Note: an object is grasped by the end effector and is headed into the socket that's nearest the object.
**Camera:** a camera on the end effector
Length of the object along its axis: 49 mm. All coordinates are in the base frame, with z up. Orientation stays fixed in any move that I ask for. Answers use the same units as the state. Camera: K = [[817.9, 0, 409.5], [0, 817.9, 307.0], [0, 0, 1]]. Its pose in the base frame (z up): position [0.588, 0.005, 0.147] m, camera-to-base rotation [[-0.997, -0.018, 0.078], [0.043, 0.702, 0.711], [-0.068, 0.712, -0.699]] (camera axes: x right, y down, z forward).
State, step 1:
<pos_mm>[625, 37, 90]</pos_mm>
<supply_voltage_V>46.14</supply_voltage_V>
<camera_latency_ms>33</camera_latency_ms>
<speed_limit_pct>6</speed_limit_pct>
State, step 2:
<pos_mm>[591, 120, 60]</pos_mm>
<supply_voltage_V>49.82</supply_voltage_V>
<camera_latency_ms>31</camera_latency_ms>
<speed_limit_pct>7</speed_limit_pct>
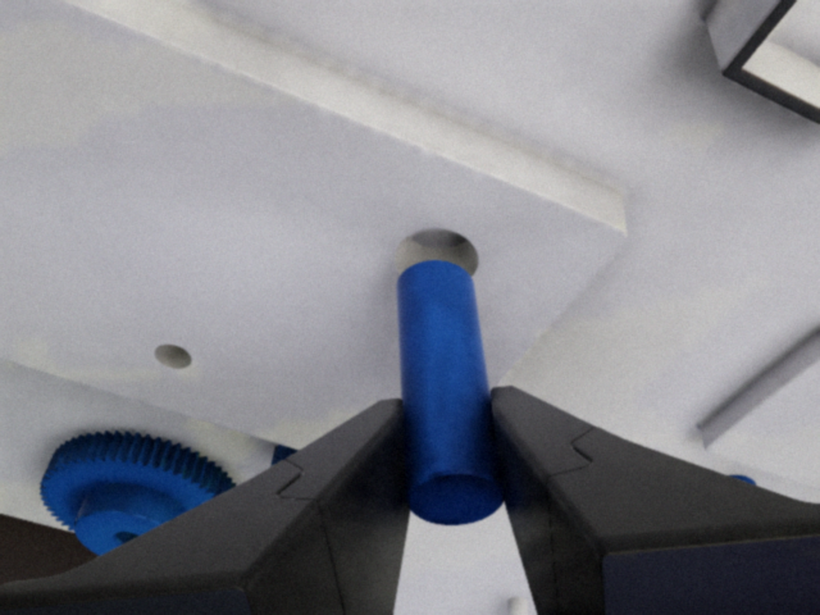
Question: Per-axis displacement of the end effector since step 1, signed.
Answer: [-34, 83, -30]
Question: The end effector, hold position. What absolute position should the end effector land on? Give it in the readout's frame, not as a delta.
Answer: [591, 120, 60]
